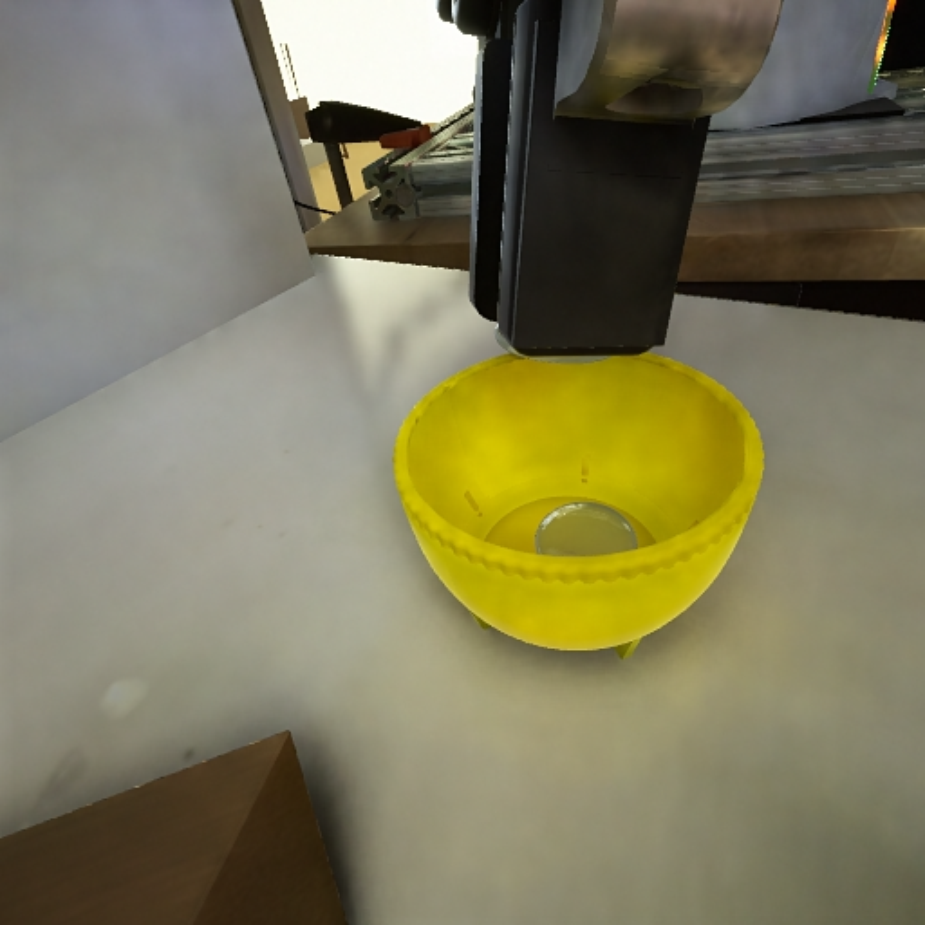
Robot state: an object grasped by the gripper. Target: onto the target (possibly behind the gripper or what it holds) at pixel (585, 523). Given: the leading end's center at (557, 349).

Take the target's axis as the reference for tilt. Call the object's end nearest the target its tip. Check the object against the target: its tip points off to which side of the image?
Left
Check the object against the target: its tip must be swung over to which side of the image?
Right
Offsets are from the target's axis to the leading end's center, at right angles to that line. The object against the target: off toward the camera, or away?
away
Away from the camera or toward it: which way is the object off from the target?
away
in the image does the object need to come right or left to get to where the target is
right
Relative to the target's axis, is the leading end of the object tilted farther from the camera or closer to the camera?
Closer
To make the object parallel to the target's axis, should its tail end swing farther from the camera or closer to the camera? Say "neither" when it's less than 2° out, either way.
Closer
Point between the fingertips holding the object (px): (552, 325)
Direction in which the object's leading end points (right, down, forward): [-0.04, 0.88, 0.48]
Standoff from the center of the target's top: 36.2 mm
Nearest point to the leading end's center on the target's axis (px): (590, 360)
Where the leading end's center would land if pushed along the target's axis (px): (560, 510)
